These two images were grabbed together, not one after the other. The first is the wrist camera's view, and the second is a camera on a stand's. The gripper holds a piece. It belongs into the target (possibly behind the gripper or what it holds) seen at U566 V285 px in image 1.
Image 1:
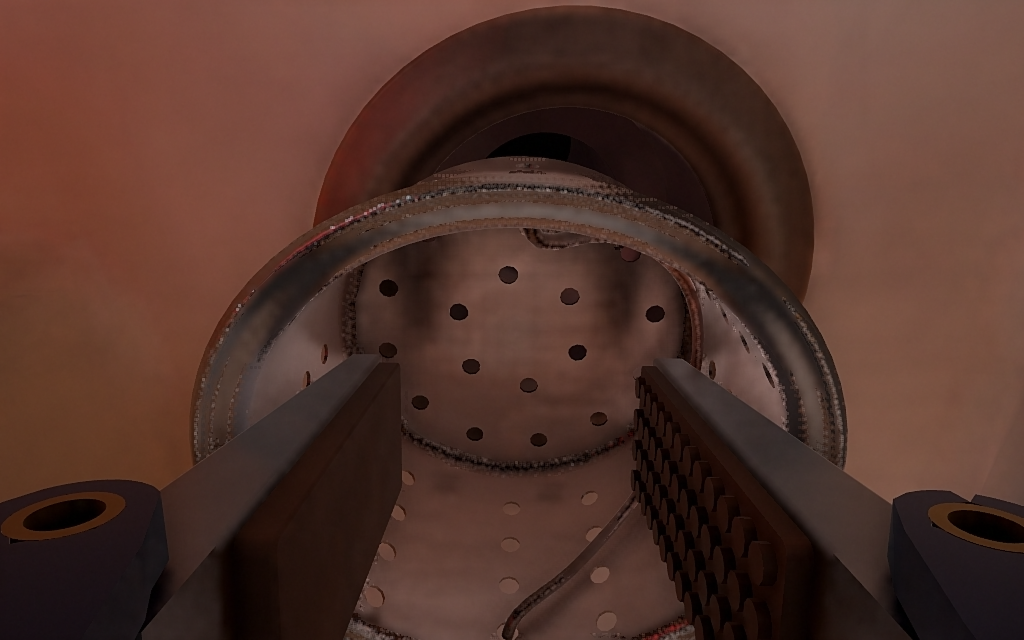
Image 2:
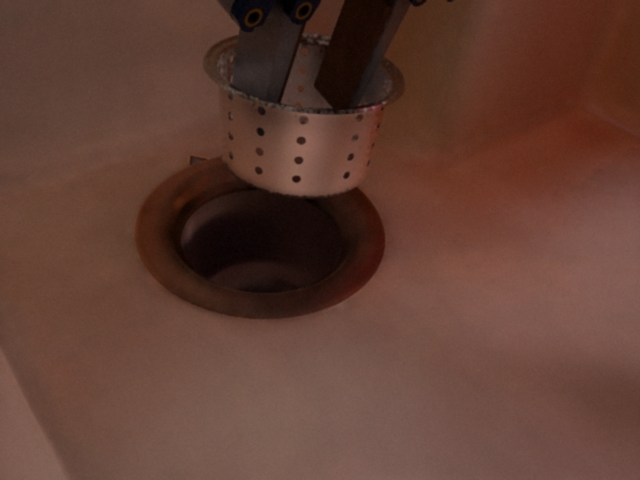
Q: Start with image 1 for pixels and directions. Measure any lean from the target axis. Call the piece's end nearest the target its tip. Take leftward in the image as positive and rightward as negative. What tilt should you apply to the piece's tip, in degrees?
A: 4.4°

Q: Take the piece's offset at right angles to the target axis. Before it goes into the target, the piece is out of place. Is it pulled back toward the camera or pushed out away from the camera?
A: Pulled back

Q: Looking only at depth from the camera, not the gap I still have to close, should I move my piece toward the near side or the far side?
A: Toward the far side.

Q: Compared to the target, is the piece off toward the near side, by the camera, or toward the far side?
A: Toward the near side, 6.5 mm.

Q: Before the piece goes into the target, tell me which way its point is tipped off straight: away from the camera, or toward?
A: Toward

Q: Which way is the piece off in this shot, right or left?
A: It's off to the left.
